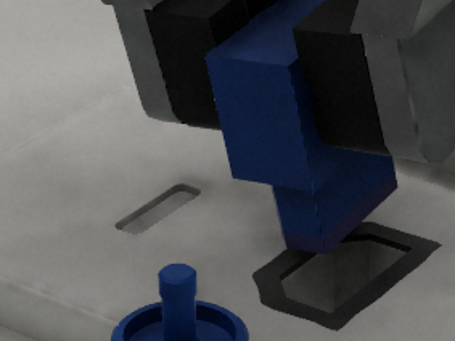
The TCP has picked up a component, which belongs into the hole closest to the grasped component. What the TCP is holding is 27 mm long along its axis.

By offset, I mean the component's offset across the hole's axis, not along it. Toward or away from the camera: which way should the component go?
Toward the camera
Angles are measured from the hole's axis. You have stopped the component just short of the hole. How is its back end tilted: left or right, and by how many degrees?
Left, 11°
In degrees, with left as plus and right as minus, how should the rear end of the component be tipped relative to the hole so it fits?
-11°
